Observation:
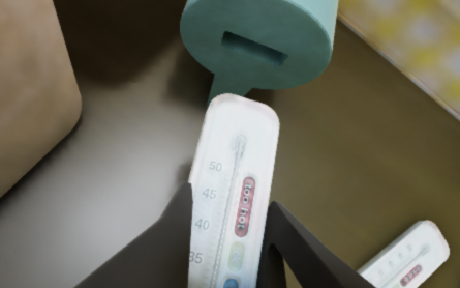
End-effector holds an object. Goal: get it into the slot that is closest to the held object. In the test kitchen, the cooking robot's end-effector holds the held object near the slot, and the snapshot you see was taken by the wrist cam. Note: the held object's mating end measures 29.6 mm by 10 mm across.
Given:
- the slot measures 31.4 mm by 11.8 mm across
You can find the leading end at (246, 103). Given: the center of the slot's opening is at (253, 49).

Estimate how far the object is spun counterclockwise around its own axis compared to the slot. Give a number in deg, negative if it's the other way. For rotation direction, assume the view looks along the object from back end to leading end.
0.8
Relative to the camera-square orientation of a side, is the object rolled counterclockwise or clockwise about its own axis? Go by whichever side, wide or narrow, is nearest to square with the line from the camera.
clockwise
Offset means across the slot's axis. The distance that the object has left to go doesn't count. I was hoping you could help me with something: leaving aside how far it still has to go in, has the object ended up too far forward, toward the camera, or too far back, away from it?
forward
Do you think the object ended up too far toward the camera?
Yes
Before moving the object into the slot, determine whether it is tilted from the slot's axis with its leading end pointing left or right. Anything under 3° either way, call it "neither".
neither
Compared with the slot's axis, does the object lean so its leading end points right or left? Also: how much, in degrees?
left, 1.5°
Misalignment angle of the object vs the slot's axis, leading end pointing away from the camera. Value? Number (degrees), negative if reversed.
2.4
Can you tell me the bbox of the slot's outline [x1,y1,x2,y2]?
[218, 30, 289, 67]
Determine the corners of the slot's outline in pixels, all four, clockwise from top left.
(225, 30), (289, 55), (279, 67), (218, 44)
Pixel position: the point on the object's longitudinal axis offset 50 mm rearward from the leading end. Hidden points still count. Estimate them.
(221, 226)
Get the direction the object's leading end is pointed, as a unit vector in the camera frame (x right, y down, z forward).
[0.17, -0.89, 0.43]
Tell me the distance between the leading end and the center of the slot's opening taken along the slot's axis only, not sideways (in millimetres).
30.5 mm
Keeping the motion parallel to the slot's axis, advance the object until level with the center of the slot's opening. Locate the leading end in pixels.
(259, 44)
